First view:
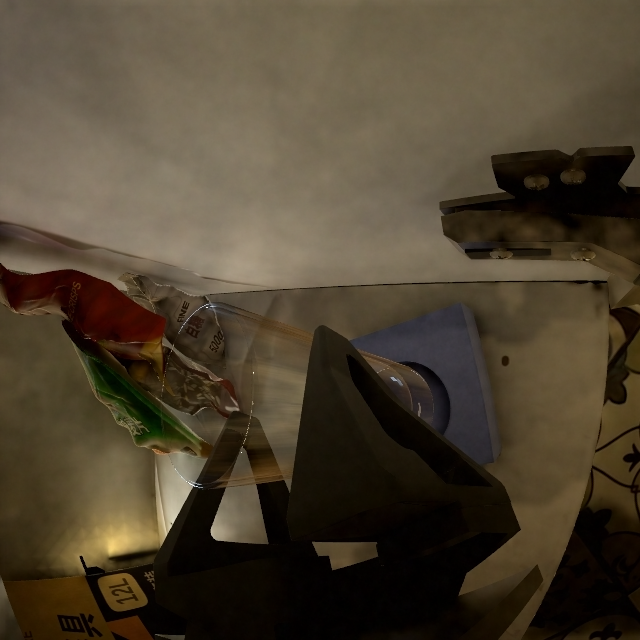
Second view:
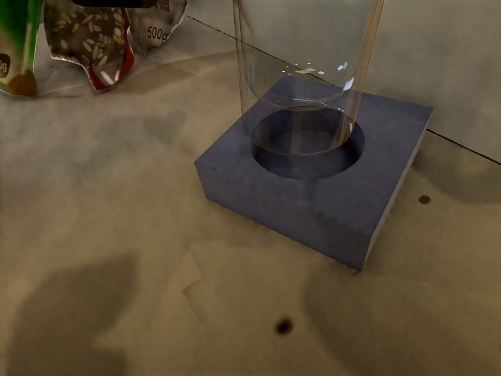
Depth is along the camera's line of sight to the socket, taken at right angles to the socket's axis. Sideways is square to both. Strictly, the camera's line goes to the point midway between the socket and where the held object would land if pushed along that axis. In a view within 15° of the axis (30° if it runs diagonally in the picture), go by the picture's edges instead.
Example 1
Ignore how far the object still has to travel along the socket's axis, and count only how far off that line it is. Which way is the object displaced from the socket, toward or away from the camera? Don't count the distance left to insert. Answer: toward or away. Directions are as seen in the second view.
away

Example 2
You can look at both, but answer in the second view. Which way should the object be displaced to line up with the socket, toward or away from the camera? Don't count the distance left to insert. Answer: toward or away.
toward

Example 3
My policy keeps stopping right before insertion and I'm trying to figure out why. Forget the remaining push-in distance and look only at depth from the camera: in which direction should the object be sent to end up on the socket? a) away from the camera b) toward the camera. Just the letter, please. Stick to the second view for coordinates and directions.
b

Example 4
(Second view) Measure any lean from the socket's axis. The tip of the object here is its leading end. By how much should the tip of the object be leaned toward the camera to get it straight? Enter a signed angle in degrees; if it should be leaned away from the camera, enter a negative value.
-5.6°

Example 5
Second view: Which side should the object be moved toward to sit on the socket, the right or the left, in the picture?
right

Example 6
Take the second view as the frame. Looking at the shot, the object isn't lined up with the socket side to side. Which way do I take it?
Right

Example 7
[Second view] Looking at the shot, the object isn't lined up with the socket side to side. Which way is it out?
Left

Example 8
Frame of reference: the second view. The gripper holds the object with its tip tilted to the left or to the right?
The tip is tilted to the left.

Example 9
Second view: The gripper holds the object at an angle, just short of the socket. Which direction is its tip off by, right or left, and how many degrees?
Left, 4.2 degrees

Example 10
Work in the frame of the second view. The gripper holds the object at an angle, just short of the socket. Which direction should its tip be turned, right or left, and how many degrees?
Right, 4.2 degrees
